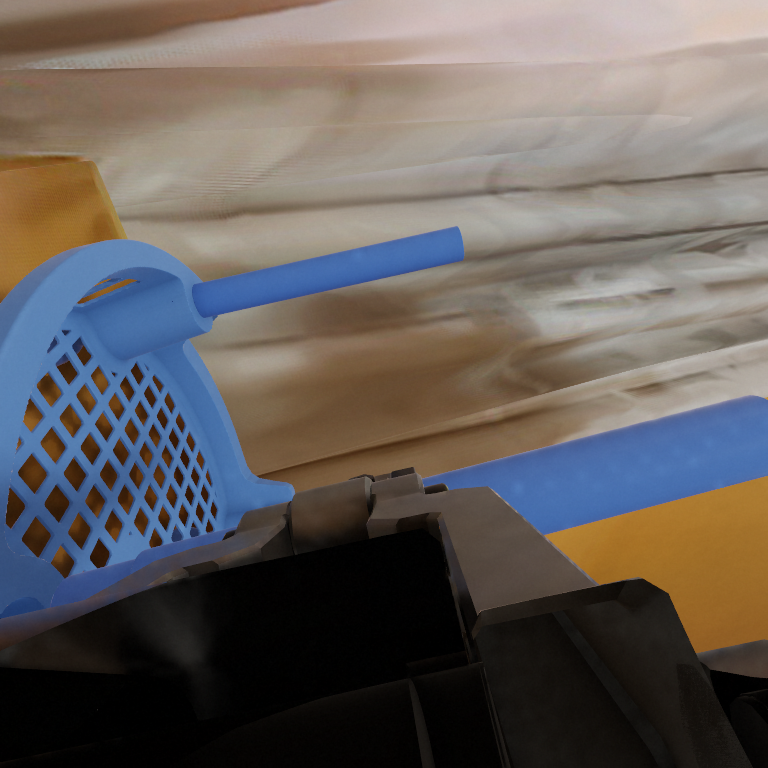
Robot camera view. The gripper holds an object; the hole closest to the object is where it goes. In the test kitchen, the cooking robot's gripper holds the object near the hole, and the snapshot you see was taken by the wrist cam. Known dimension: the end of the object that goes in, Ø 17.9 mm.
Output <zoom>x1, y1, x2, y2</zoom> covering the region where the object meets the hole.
<zoom>0, 520, 200, 720</zoom>
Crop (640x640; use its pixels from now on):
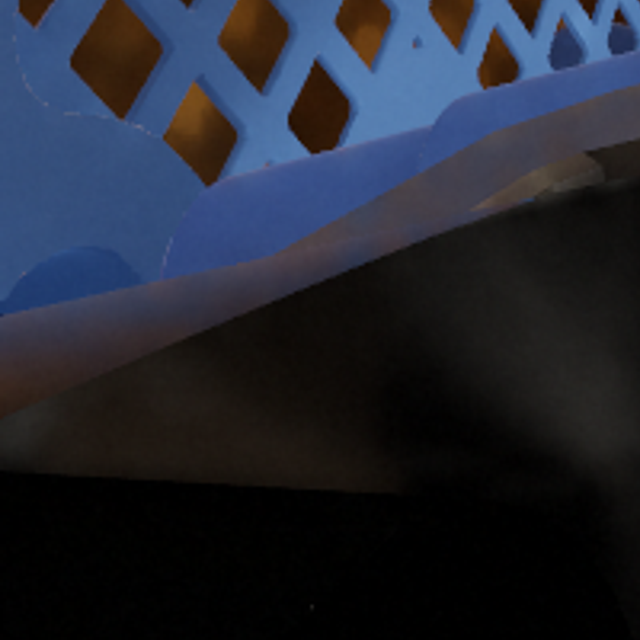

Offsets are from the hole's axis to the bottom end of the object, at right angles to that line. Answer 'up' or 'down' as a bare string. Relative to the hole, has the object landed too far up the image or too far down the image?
up

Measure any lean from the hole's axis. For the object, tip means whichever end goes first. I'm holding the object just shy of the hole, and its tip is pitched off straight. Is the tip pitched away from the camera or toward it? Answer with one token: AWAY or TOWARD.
TOWARD

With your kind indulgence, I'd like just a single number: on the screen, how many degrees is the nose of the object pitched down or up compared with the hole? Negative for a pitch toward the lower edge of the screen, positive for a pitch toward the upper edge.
-2°
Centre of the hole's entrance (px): [73, 377]
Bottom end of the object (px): [227, 299]
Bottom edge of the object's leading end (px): [231, 426]
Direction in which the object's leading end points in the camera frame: [-0.97, 0.24, -0.05]
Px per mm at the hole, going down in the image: 14.2
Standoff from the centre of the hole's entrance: 12 mm
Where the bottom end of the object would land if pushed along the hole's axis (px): [75, 332]
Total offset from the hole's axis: 3 mm
